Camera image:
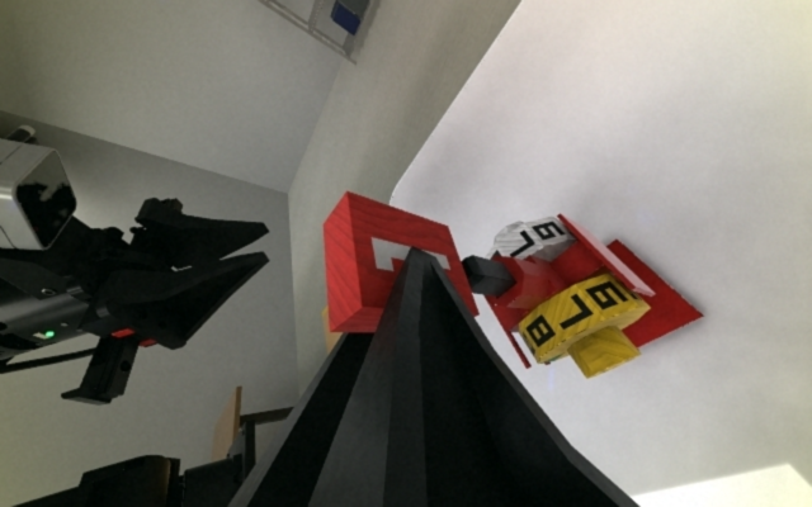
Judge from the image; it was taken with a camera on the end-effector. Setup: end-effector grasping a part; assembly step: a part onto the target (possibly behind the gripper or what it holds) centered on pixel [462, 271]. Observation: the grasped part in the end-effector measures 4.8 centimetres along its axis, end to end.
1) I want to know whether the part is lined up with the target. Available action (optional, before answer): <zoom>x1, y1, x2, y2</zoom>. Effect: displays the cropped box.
<zoom>350, 200, 520, 370</zoom>
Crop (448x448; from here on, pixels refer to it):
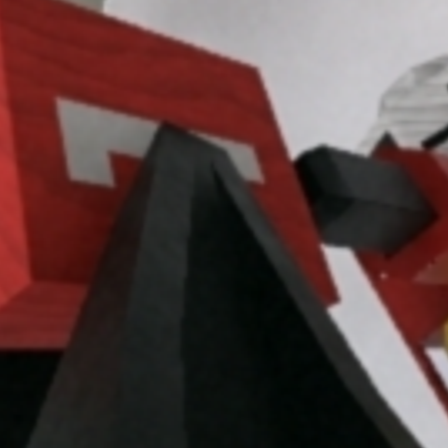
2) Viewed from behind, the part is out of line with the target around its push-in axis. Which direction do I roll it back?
Counterclockwise
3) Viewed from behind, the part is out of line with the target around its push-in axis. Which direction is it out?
Clockwise
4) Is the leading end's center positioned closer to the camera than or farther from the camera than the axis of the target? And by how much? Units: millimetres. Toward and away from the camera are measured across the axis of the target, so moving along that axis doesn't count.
1.7 mm farther
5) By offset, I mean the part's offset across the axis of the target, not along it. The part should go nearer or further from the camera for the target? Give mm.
Nearer, 1.7 mm.
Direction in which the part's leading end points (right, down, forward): [0.77, 0.18, 0.61]
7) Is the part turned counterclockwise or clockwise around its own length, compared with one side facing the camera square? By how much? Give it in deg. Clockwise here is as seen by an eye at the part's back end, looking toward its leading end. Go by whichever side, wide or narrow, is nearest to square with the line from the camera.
35 degrees counterclockwise
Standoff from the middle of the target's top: 7.2 mm
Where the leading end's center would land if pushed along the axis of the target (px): (283, 207)
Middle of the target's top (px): (295, 188)
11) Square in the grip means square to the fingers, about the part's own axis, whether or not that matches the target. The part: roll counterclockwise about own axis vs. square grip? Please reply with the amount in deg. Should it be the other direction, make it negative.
-1
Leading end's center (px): (252, 202)
